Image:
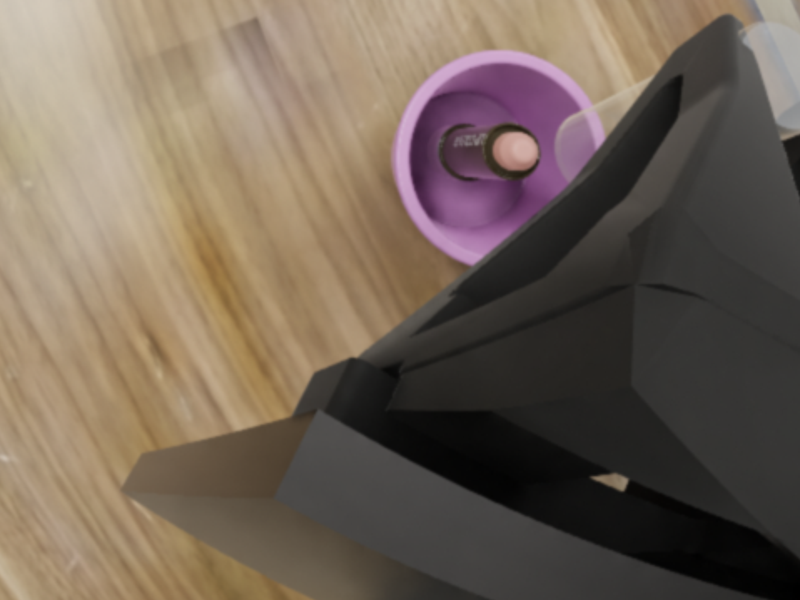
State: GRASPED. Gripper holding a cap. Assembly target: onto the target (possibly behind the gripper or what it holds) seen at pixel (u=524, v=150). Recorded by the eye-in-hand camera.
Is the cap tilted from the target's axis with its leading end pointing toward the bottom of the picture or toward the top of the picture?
Down

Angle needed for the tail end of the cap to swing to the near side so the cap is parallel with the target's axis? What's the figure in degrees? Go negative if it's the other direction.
7

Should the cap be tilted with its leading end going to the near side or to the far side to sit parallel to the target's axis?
Far side

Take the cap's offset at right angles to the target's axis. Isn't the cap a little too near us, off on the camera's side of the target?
No

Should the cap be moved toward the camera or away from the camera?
toward the camera

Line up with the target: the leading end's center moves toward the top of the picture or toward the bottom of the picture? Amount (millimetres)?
Up, 1 mm
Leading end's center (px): [596, 154]
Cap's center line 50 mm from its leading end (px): [751, 93]
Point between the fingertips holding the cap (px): [760, 70]
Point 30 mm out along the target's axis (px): [571, 149]
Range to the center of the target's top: 20.9 cm
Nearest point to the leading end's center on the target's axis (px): [582, 149]
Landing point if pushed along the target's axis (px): [536, 155]
